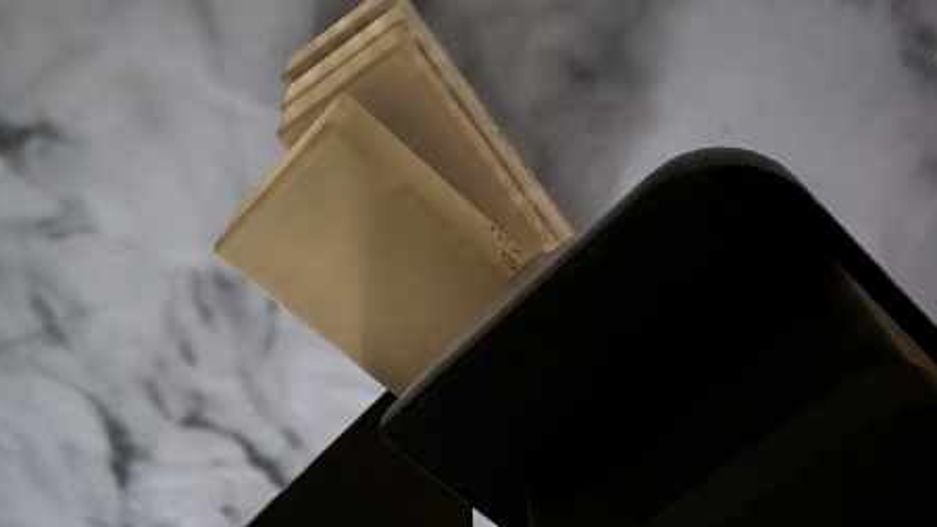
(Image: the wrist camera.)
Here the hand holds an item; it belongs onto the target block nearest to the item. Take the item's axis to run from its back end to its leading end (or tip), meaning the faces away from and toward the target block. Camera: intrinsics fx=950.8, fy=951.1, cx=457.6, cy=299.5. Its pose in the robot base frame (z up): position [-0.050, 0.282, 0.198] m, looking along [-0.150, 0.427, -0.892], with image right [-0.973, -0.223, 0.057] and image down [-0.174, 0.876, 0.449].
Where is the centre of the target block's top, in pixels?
[476, 272]
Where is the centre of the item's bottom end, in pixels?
[484, 319]
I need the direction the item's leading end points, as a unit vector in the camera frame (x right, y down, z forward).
[0.02, -0.46, 0.89]
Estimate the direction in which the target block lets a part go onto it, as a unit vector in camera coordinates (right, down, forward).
[-0.06, -0.45, 0.89]
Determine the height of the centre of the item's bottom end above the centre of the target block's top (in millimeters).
13.0 mm
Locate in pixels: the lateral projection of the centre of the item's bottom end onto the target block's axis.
[483, 309]
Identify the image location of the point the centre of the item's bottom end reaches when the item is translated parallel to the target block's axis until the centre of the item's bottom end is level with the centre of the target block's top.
[478, 281]
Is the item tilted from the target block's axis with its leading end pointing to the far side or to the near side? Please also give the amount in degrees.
0°
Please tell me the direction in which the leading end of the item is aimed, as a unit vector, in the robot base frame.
[-0.07, -0.03, -1.00]
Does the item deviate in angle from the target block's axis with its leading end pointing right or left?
right
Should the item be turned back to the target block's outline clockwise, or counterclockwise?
clockwise
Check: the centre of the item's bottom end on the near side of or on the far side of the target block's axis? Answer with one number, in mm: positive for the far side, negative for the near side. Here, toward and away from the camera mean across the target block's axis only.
1.7
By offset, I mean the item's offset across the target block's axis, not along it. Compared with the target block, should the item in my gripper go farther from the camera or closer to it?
It should go closer to the camera.
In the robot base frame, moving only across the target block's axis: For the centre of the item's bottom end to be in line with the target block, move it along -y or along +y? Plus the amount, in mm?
-y, 1.6 mm
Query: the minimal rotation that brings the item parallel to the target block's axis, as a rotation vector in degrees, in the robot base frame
[2, -4, 0]
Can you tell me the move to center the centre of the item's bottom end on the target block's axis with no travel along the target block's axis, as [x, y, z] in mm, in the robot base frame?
[0.6, -1.6, 0.0]
